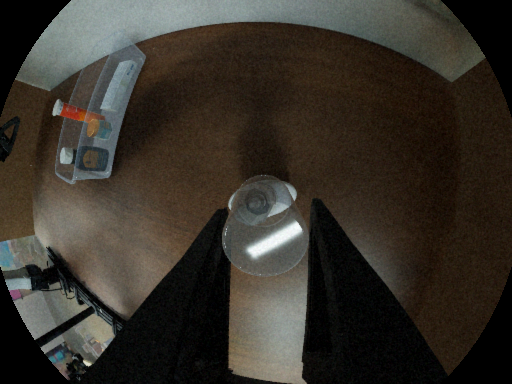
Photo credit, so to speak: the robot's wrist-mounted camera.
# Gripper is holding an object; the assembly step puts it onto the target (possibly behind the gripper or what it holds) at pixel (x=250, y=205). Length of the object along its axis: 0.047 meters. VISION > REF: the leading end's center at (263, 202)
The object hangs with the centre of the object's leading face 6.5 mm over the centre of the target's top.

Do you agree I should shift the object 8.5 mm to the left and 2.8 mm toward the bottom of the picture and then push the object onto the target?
Not yet. Swing the object's rear end 7° to the left and 13° toward the top of the picture, pivoting on its leading end. Then make that move, and guide it straight on.

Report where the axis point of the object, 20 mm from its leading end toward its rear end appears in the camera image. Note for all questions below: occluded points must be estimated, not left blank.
(264, 215)

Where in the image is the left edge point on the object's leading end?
(235, 202)

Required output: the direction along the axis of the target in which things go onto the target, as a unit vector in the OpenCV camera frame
[0.16, -0.03, 0.99]

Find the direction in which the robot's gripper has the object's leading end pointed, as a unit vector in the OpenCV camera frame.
[0.02, -0.25, 0.97]

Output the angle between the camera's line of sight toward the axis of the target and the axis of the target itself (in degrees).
12

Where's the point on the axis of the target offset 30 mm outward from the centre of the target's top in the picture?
(238, 212)

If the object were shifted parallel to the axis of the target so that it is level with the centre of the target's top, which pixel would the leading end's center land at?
(264, 201)
